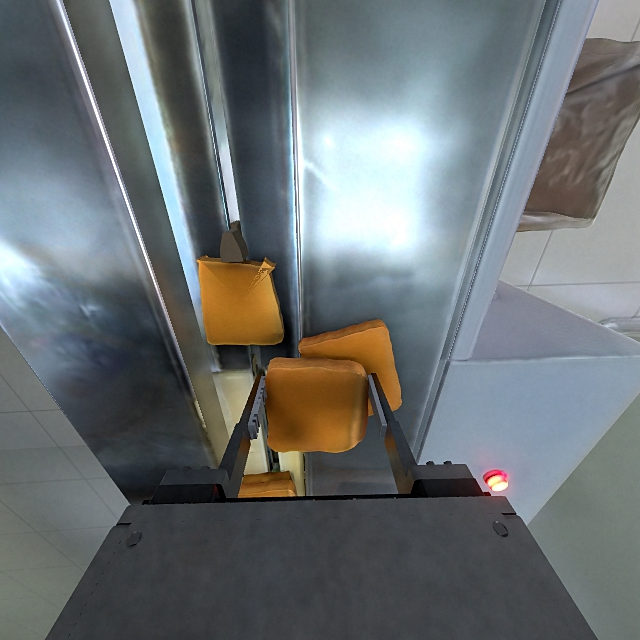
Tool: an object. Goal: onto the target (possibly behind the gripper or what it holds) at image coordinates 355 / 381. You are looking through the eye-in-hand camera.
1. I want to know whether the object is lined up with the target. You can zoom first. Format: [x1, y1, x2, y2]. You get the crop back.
[160, 220, 440, 500]
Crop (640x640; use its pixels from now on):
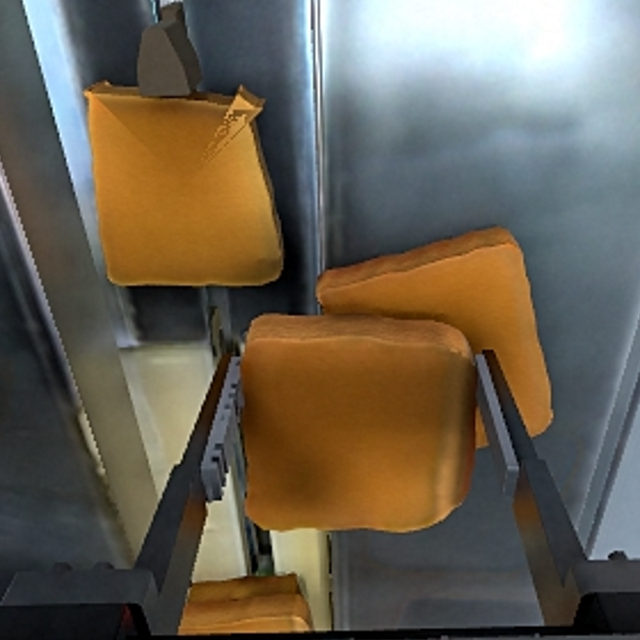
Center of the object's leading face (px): x=359, y=416
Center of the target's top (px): x=446, y=369
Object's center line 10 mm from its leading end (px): x=359, y=439
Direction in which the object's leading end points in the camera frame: [-0.02, -0.48, 0.88]
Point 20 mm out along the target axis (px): x=458, y=412
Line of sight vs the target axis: 44 degrees
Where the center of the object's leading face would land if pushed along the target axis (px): x=358, y=405
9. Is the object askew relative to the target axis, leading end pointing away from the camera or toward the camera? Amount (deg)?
0 degrees
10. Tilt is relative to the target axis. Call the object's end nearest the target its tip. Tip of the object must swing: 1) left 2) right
1
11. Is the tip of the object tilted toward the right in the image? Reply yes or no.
yes
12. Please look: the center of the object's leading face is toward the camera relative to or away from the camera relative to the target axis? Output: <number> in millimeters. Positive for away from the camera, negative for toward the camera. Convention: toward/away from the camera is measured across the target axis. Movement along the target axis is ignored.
11.1
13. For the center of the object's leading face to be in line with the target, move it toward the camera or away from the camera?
Toward
